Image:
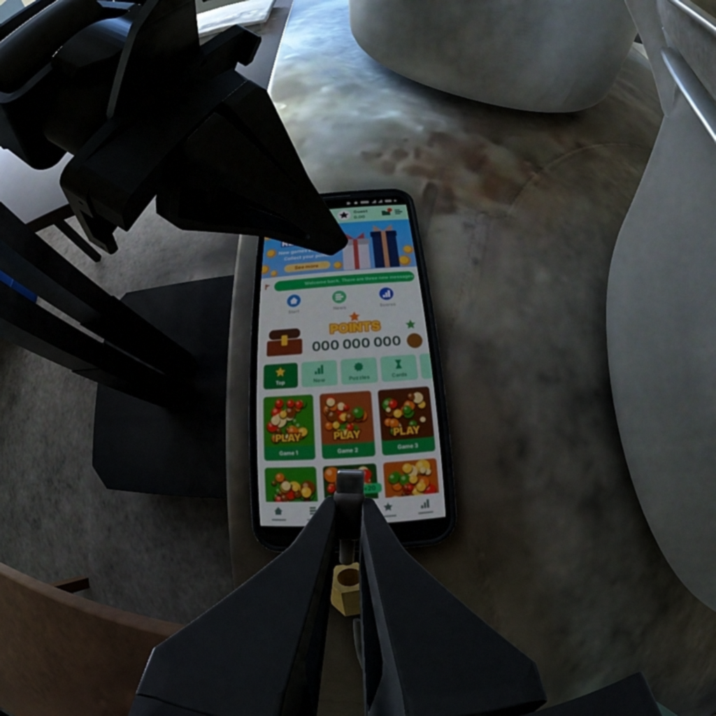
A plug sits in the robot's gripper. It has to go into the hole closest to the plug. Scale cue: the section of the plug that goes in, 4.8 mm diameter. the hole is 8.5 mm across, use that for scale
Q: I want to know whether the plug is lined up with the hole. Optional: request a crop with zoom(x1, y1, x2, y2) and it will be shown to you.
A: zoom(300, 470, 420, 590)
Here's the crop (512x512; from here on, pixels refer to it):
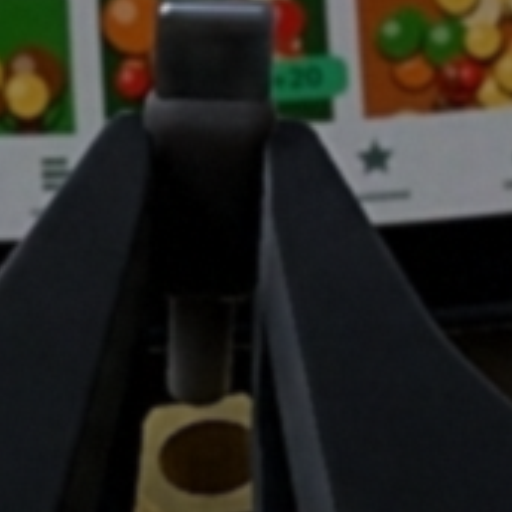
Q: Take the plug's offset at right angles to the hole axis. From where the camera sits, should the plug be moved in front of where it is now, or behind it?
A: in front
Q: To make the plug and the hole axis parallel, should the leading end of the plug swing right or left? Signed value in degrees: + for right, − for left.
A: 7
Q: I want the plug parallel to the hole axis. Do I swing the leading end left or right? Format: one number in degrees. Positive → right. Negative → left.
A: 7
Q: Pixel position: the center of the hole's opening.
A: (211, 456)
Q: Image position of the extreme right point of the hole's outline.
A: (264, 449)
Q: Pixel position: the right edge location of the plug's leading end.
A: (229, 384)
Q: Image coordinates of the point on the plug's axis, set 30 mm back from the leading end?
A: (212, 87)
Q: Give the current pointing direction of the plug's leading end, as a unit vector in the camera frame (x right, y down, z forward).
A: [-0.05, 0.97, 0.24]
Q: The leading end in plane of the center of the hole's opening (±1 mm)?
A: no
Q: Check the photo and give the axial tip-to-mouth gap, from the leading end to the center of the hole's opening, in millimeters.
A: 5.8 mm
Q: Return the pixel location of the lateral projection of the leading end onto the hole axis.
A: (204, 410)
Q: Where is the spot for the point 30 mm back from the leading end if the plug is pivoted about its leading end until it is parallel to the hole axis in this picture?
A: (158, 87)
